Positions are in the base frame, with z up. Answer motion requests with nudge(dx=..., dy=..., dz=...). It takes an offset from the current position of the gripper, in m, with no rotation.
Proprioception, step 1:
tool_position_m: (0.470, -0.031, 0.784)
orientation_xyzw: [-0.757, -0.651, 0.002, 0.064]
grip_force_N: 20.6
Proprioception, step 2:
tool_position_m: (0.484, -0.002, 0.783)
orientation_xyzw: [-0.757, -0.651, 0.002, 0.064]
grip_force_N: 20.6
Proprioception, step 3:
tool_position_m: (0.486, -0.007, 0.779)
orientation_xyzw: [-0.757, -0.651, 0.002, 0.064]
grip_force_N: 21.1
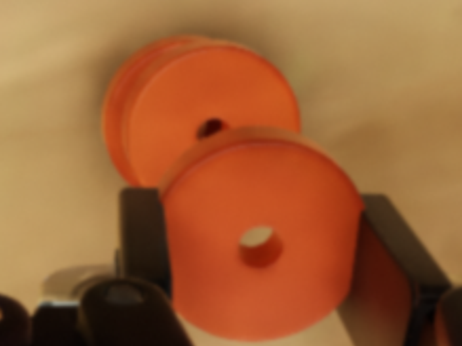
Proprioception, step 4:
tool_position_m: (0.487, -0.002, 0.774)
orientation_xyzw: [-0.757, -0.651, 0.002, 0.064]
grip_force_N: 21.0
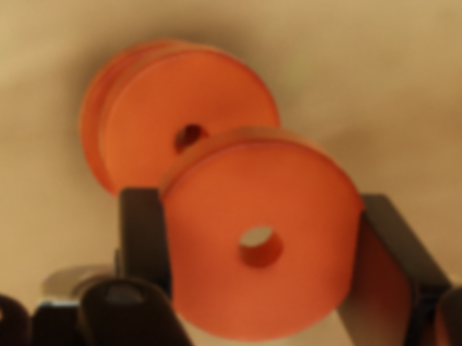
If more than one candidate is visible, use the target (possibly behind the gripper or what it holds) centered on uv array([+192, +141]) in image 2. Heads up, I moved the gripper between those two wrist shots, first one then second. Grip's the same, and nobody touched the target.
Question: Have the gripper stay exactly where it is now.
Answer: nudge(dx=0.000, dy=0.000, dz=0.000)
